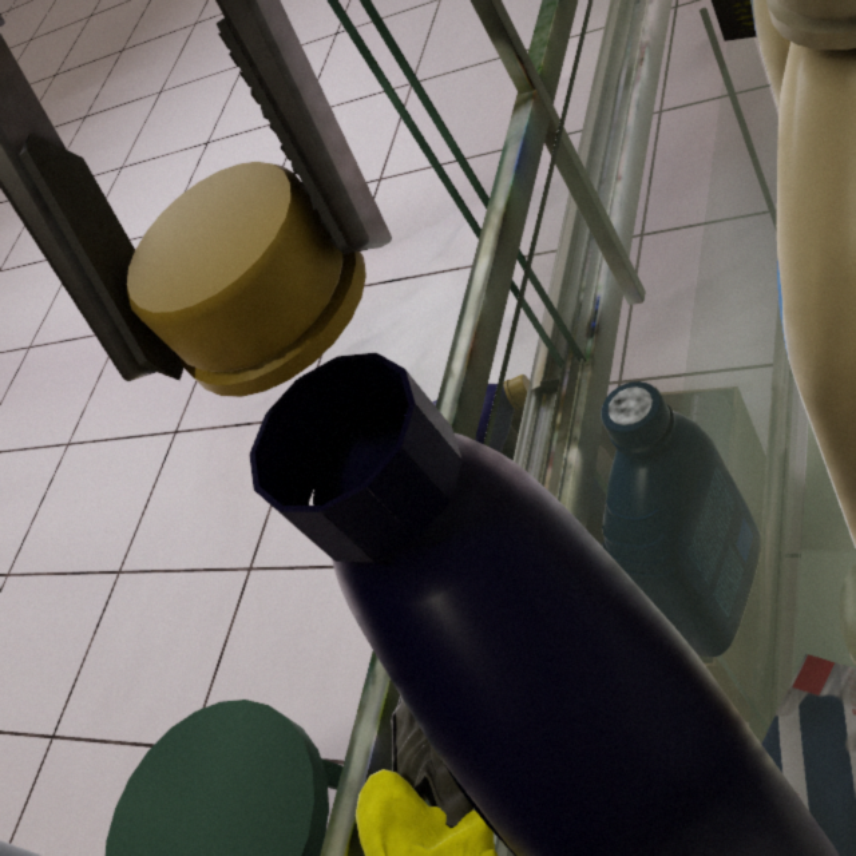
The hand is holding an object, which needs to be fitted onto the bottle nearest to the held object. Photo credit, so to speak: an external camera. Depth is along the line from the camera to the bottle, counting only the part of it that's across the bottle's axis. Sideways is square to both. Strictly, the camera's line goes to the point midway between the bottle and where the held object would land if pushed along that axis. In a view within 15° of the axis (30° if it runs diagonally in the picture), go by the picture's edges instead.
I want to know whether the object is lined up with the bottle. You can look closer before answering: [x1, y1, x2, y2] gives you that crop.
[100, 100, 550, 550]
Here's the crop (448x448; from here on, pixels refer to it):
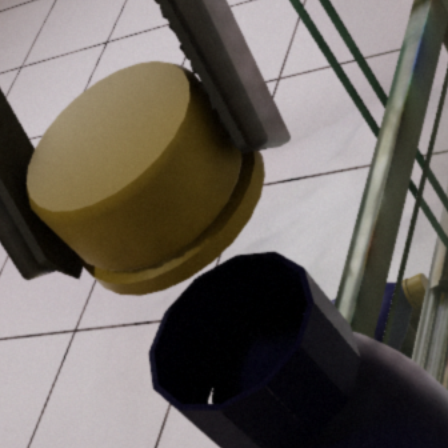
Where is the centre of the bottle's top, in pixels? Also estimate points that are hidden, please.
(228, 327)
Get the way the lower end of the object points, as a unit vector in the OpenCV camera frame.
[0.46, 0.55, 0.70]
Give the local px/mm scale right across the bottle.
4.8
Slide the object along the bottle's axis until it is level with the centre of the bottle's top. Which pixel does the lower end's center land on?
(202, 240)
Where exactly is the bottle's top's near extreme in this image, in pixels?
(272, 378)
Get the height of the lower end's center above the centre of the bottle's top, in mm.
11.2 mm
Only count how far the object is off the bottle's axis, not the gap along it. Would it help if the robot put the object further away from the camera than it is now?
No
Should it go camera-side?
Yes.
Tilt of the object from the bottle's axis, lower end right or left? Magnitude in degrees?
0°
